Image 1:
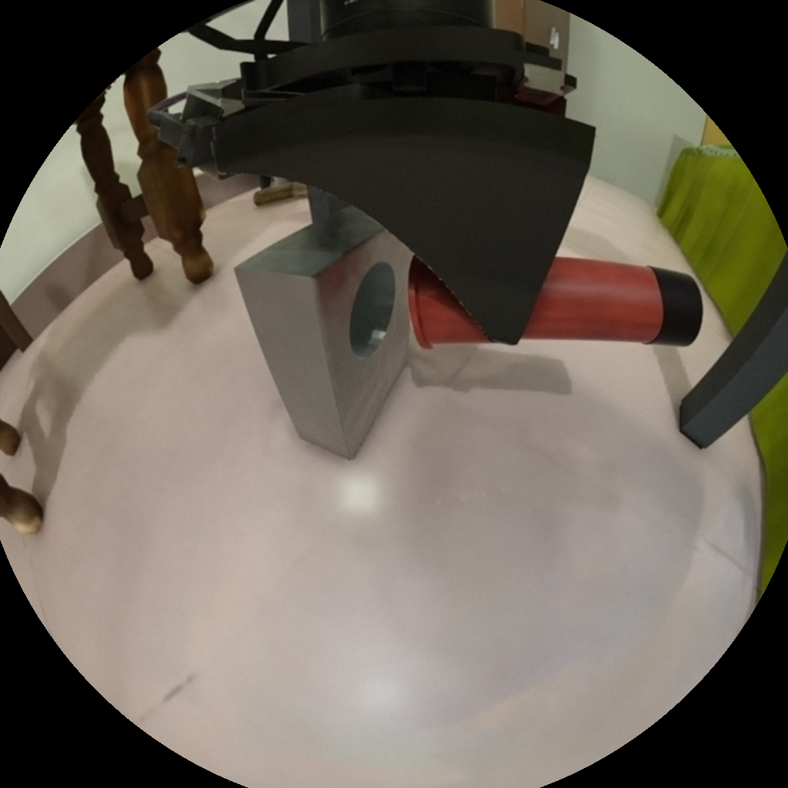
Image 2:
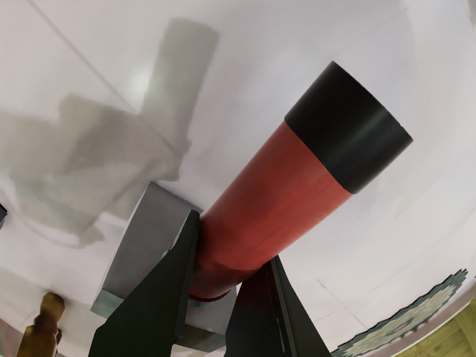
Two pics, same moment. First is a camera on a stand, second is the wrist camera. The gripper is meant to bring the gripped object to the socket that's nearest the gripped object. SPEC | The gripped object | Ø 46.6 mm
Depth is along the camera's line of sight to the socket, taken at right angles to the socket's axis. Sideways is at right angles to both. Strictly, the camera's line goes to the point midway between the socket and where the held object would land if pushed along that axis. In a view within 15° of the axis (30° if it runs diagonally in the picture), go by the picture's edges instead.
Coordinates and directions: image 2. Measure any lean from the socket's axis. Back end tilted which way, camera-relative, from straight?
Toward the camera.
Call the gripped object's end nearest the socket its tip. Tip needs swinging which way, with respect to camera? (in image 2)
Toward the camera.
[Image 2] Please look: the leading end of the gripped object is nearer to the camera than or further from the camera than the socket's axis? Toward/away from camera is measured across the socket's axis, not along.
nearer
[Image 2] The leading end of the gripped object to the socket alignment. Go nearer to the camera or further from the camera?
further
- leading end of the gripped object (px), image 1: [422, 300]
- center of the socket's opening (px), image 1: [375, 310]
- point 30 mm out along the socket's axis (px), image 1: [434, 325]
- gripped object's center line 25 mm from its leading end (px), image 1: [477, 297]
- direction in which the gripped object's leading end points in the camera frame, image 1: [-0.93, -0.03, 0.36]
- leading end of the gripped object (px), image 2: [200, 267]
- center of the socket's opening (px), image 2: [190, 275]
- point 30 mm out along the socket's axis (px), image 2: [214, 253]
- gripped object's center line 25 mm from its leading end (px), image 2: [218, 252]
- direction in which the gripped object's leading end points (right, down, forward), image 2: [-0.50, 0.62, 0.60]
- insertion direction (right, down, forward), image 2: [-0.62, 0.71, 0.34]
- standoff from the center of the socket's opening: 2.21 cm
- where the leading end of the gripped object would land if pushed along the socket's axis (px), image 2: [183, 283]
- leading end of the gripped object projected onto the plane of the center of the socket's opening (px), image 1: [379, 290]
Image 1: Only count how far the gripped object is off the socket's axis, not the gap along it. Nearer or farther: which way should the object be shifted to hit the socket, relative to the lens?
Farther
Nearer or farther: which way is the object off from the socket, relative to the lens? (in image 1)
Nearer
